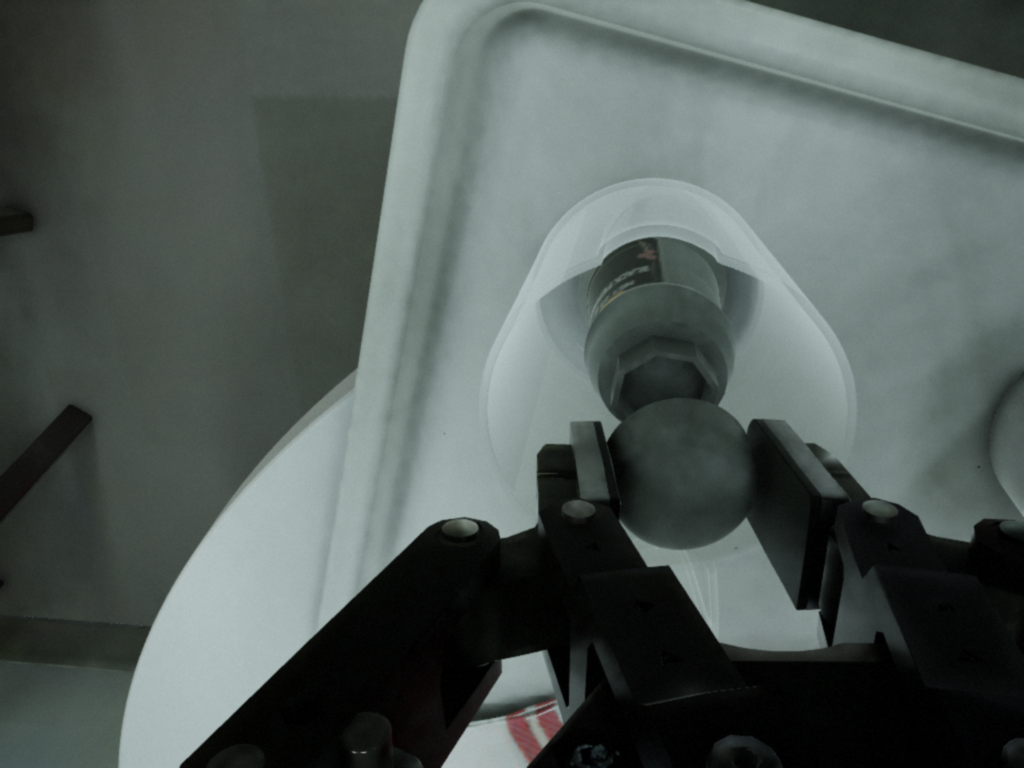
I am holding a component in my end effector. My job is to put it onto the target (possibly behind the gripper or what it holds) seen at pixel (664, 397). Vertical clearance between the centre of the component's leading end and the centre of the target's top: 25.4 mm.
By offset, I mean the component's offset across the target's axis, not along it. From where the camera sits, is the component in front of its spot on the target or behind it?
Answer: behind
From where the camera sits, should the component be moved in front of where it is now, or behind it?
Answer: in front
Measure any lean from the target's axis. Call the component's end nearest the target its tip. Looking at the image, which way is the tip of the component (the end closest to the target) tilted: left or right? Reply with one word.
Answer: left
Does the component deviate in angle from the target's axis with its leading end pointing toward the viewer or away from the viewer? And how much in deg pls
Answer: away, 2.5°
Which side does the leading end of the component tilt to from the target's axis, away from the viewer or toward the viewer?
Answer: away
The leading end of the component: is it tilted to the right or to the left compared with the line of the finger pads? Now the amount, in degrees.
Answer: 0.0°
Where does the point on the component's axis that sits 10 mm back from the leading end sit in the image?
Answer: (684, 491)
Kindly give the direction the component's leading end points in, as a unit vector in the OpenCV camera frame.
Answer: [0.01, -0.42, 0.91]
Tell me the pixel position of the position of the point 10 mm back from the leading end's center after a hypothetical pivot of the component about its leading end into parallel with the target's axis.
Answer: (679, 494)
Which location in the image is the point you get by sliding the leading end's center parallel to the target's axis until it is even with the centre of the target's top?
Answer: (668, 404)
